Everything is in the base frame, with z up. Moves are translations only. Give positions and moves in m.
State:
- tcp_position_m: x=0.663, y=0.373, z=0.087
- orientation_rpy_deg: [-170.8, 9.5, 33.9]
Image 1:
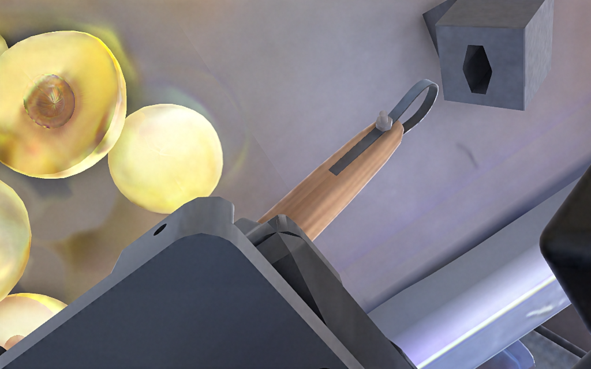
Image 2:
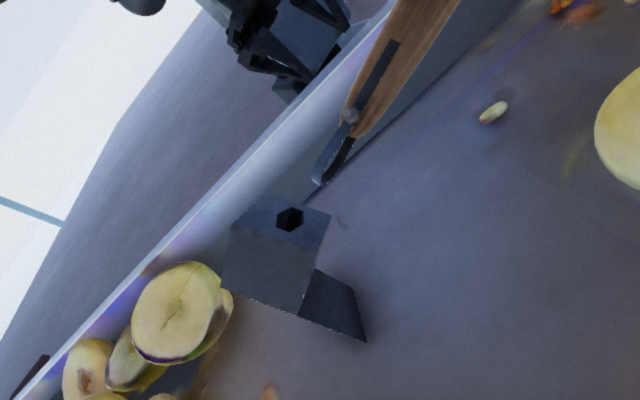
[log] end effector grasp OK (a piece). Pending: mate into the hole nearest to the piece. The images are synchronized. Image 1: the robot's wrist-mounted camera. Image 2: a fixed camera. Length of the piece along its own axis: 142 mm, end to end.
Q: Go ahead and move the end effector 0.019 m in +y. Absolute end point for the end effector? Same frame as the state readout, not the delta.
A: x=0.663, y=0.392, z=0.087
